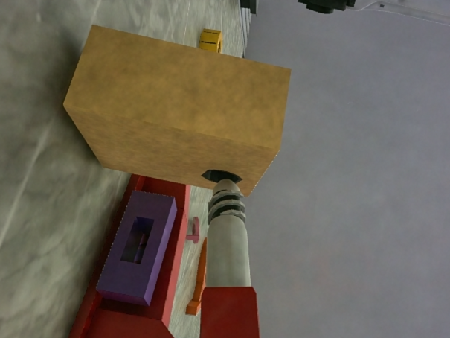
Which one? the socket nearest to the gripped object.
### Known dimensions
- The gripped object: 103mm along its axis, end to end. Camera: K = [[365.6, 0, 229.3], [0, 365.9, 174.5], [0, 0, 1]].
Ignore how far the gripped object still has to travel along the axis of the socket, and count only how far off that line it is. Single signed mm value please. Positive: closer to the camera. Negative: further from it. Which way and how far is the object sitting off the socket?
5.1

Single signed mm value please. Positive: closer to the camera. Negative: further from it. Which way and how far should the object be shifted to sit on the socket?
-5.1

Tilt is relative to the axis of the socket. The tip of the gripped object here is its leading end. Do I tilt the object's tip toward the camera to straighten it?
Yes.

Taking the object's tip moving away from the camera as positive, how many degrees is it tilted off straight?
28.3°

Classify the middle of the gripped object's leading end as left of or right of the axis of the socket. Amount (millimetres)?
Right, 2.3 mm

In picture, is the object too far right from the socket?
Yes
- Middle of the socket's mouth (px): (221, 177)
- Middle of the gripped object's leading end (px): (225, 184)
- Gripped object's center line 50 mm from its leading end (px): (228, 299)
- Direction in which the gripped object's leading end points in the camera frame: [-0.02, -0.69, 0.72]
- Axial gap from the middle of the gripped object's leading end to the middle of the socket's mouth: 4.3 mm
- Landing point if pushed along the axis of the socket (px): (227, 174)
